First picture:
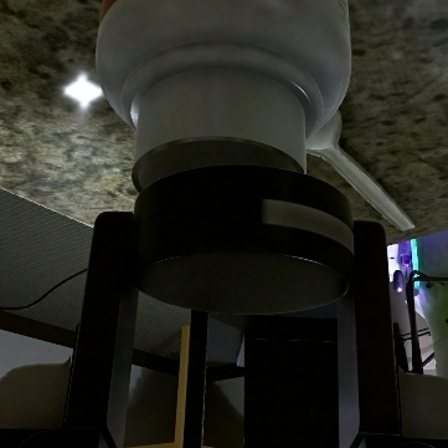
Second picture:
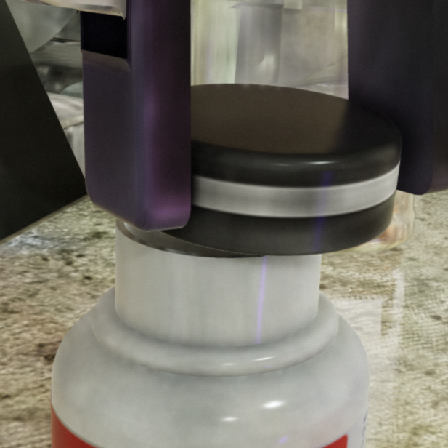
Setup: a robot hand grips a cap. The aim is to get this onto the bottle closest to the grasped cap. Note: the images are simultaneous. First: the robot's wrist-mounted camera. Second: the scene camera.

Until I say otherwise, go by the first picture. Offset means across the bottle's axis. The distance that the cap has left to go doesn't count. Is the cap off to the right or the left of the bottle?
It's off to the right.
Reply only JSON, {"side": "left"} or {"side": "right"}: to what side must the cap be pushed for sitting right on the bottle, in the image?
{"side": "left"}
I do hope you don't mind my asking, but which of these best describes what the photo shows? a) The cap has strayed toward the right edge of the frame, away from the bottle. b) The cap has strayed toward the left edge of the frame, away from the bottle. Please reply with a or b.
a
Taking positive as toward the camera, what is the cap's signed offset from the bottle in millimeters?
-4.5 mm
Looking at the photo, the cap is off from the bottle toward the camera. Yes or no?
No
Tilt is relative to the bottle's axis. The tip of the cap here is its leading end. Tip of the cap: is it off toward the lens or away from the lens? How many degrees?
Toward the lens, 3.3°
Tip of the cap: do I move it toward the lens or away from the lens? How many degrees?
Away from the lens, 3.3°
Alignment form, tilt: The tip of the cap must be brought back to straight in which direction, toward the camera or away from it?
The tip must be brought back 3.3° away from the camera.
